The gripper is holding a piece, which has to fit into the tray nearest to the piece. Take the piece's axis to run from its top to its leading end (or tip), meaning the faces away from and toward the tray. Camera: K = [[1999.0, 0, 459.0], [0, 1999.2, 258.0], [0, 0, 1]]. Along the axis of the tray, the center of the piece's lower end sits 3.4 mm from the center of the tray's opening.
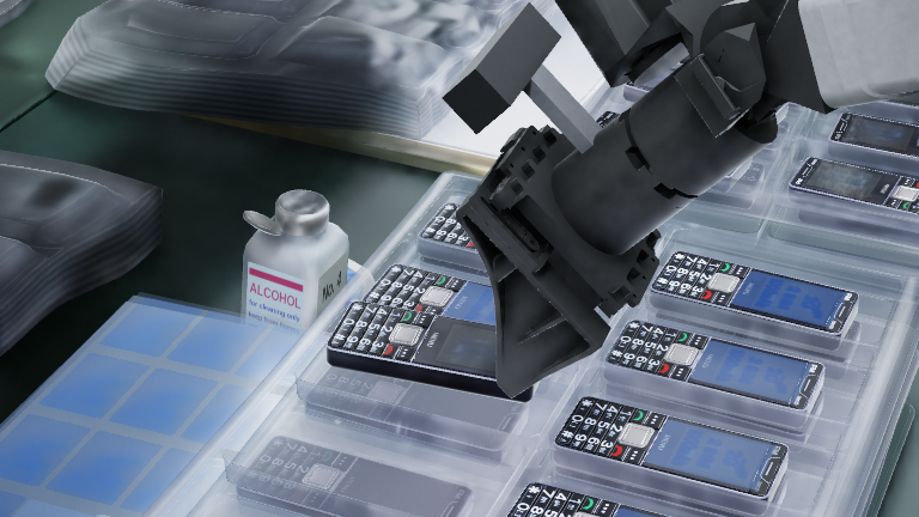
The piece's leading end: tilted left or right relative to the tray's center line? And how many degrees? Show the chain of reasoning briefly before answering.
Leading end at (438, 362)
10 mm back along its center line: (439, 347)
If it were straight, that would be at (439, 347)
The difference has a component of 0.1 px right
At about 1.82 px/mm, that's 0.1 / 1.82 = 0.1 mm
Its top leans asin(0.1 / 10) = 1° that way, so its leading end points left
Answer: left, 1 degree
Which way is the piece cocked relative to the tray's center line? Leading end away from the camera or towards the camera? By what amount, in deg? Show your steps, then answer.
If it were straight, the piece would be seen about 56° from end-on
It's seen about 56° from end-on
Its top leans 56 - 56 = 0°
Answer: 0 degrees
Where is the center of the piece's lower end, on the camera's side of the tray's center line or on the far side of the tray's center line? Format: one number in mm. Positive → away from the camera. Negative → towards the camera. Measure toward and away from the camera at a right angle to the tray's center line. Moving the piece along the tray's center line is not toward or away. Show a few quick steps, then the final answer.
Leading end at (438, 362), tray at (437, 368)
Gap along the axis ≈ 3.4 mm
Pushed straight in, it lands at (438, 367)
Its miss has a component of 0.4 px away from the camera
Scale that way ≈ 1.01 px/mm
Offset = 0.4 / 1.01 = 0.4 mm
Answer: +0.4
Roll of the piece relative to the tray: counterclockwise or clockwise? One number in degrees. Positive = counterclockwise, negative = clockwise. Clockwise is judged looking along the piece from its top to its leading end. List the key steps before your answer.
Across its leading end, its midline runs from (340, 343) to (539, 381)
Matched to the tray, that would run from (343, 338) to (536, 387)
So it's rolled about 6° counterclockwise
Answer: +6
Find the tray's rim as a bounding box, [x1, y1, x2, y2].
[287, 303, 584, 439]
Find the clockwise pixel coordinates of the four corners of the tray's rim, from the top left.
(349, 303), (584, 359), (534, 439), (287, 376)
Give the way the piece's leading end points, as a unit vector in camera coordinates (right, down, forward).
[-0.04, 0.85, 0.52]
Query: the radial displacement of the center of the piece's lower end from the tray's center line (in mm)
0.7 mm
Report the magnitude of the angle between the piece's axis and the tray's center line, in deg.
1 degree
